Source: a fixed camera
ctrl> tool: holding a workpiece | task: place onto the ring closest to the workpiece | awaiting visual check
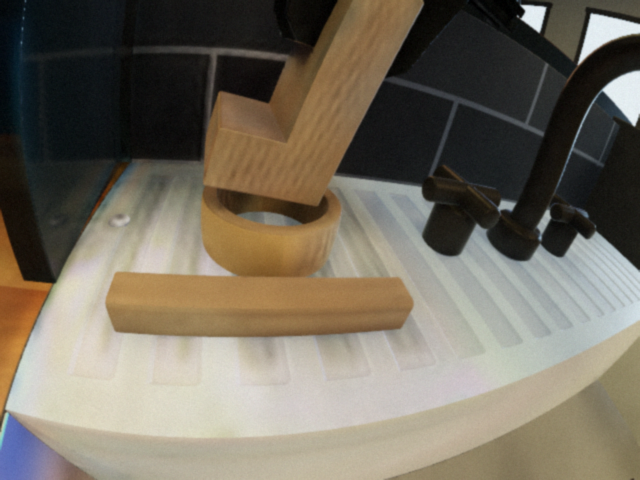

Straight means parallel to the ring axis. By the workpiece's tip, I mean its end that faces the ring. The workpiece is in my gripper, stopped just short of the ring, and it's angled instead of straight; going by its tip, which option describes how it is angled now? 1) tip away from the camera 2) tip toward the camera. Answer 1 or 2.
1
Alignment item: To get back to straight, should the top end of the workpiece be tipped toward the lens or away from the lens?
The top end should be tipped 4° away from the lens.
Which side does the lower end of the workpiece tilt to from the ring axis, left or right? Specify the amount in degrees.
Left, 12°
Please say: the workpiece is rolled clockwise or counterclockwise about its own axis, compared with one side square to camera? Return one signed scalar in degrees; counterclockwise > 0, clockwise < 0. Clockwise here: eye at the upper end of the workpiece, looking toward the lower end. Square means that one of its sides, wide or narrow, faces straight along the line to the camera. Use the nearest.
16
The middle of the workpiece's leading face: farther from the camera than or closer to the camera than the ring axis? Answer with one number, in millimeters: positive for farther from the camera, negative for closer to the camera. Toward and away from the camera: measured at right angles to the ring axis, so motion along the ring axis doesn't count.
1.0
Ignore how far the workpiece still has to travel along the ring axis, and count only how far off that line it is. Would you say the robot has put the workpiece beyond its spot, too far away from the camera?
Yes
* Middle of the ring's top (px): (273, 195)
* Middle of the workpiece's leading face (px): (256, 168)
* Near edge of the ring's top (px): (270, 235)
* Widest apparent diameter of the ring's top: 141 px
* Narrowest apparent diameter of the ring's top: 67 px
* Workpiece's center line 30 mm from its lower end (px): (297, 65)
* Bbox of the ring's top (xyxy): [202, 167, 342, 236]
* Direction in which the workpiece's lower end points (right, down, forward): [-0.40, 0.73, 0.55]
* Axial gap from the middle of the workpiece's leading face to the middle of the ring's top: 7.2 mm
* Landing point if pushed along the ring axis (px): (253, 191)
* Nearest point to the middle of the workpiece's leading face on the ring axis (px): (276, 172)
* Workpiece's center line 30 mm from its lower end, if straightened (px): (273, 58)
